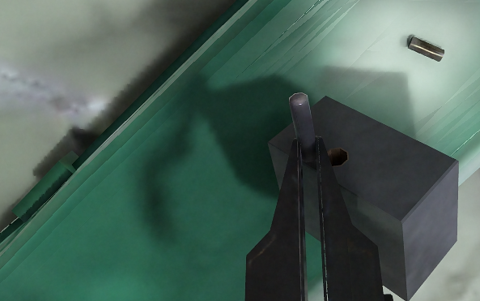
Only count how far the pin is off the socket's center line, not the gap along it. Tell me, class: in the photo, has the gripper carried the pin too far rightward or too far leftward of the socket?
It has carried it too far leftward.

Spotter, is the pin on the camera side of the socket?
Yes

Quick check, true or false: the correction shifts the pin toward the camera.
False
